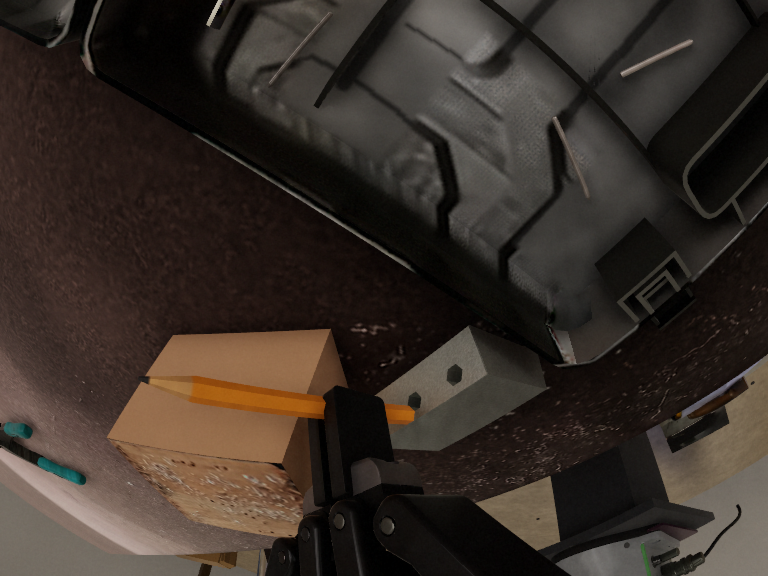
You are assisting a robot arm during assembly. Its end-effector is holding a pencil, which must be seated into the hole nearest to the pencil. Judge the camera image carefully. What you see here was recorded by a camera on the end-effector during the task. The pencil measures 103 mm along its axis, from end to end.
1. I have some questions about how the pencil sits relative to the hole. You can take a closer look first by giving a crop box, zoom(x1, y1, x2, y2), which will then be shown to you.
zoom(350, 370, 450, 470)
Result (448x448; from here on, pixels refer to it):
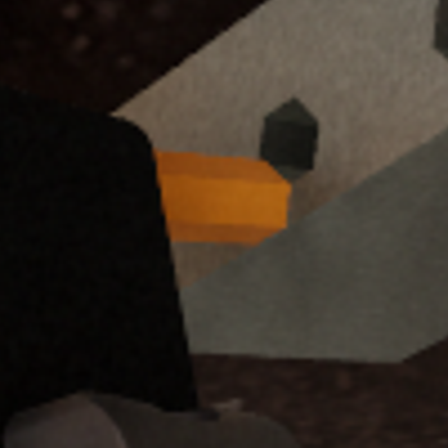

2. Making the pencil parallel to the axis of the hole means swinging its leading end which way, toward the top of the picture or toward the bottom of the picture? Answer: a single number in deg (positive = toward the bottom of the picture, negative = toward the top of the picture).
3

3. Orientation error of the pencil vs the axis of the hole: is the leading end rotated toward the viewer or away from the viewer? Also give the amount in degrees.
away, 4°

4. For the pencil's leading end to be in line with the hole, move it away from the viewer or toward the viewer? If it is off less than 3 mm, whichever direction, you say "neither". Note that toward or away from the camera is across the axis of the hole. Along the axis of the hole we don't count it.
away
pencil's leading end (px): (260, 202)
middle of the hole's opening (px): (288, 142)
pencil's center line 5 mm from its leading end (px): (222, 199)
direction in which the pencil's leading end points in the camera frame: [0.73, 0.27, 0.63]
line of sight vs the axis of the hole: 46°
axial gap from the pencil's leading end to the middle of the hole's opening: 7.1 mm
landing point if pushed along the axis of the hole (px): (315, 209)
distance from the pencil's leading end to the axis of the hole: 7.8 mm
